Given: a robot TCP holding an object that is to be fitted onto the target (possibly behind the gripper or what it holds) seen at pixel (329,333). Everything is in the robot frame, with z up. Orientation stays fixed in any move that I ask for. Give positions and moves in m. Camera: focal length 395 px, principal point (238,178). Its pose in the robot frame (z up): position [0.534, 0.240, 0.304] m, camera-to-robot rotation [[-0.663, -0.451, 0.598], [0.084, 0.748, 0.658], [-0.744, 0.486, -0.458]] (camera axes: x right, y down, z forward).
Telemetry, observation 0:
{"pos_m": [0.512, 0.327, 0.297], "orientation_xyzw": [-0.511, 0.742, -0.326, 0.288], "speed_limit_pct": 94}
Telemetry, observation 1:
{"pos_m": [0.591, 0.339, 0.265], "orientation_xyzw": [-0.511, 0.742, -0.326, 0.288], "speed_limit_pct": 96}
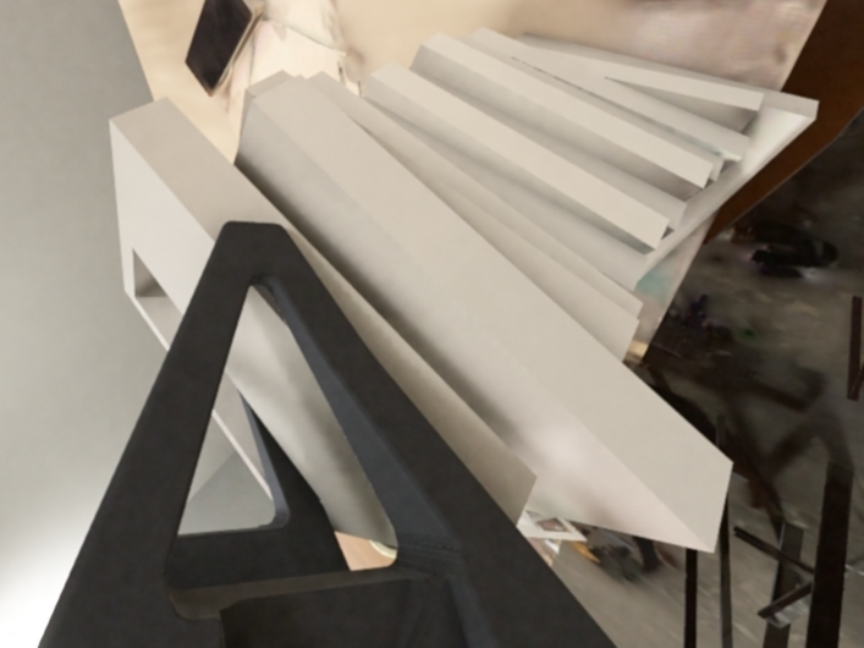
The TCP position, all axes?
[0.591, 0.339, 0.265]
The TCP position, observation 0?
[0.512, 0.327, 0.297]
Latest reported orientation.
[-0.511, 0.742, -0.326, 0.288]
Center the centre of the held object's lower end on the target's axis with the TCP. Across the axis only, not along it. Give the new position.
[0.570, 0.337, 0.265]
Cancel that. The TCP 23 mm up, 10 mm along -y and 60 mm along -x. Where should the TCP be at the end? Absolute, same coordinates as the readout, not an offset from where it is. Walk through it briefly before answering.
Now at [0.591, 0.339, 0.265]
Move by [-0.060, -0.010, 0.023]
x: 0.591 - 0.060 = 0.531
y: 0.339 - 0.010 = 0.329
z: 0.265 + 0.023 = 0.288
So: [0.531, 0.329, 0.288]
